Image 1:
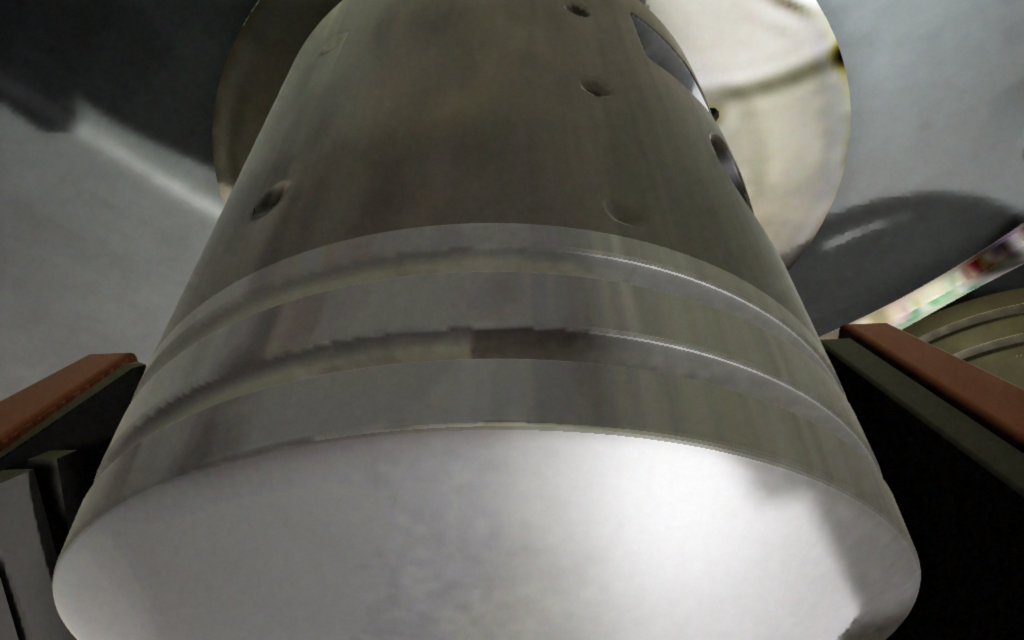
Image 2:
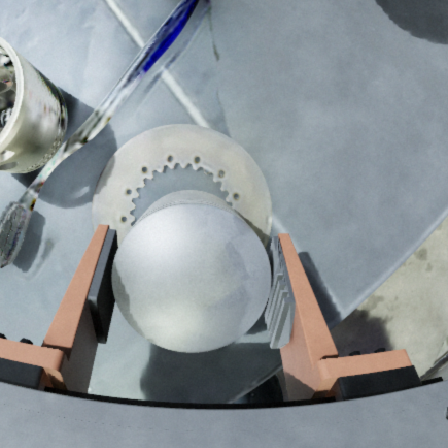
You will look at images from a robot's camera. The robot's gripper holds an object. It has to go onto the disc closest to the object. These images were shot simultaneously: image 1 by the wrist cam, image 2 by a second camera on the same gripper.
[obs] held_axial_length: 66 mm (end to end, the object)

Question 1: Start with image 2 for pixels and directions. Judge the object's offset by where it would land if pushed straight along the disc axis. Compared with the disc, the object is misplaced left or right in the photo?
Right
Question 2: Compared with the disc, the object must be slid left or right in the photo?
Left
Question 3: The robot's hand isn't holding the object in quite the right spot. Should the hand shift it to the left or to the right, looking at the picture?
It should shift it to the left.
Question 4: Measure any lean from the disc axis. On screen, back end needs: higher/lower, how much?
Higher, 5°
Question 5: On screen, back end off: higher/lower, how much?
Lower, 5°
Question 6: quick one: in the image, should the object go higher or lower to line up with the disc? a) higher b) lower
a
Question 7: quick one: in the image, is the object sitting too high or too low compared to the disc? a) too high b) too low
b
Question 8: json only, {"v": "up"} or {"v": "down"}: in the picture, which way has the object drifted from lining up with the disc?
{"v": "down"}
